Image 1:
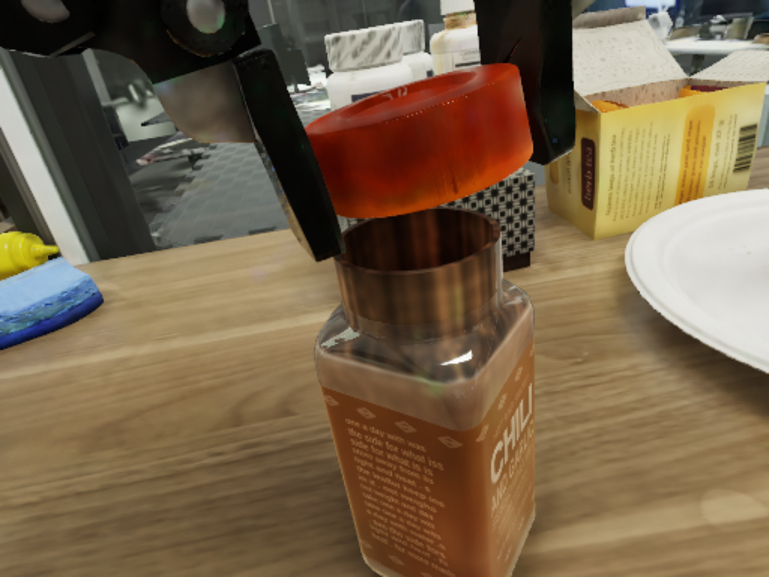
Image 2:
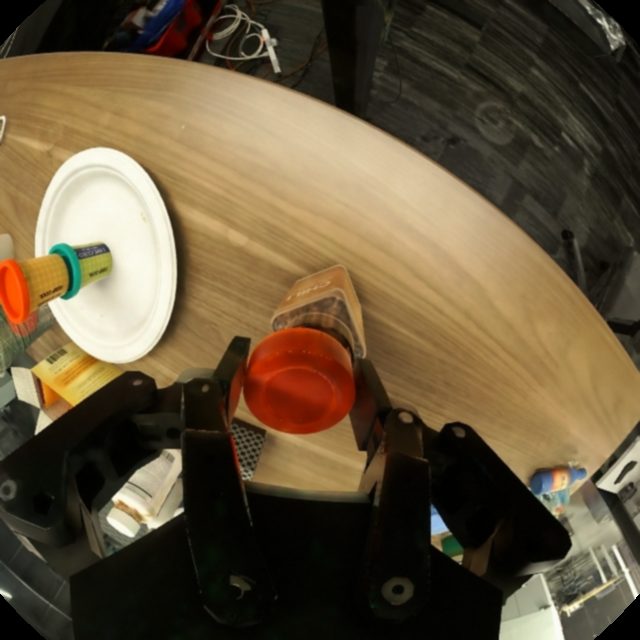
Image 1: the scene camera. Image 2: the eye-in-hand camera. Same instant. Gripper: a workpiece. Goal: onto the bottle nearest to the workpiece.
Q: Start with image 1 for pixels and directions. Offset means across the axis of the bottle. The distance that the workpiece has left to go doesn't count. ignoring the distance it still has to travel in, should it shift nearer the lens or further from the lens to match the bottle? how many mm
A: nearer the lens, 2.7 mm

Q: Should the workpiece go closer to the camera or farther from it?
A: Closer

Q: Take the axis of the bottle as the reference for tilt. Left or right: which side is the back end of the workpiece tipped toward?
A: Left

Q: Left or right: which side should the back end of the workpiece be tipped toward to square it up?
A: Right

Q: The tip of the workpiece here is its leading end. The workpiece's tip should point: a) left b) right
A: a

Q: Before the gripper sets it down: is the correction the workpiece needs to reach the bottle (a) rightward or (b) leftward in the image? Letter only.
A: b

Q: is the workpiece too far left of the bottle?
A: no

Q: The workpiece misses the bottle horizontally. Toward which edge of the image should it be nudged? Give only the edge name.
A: left
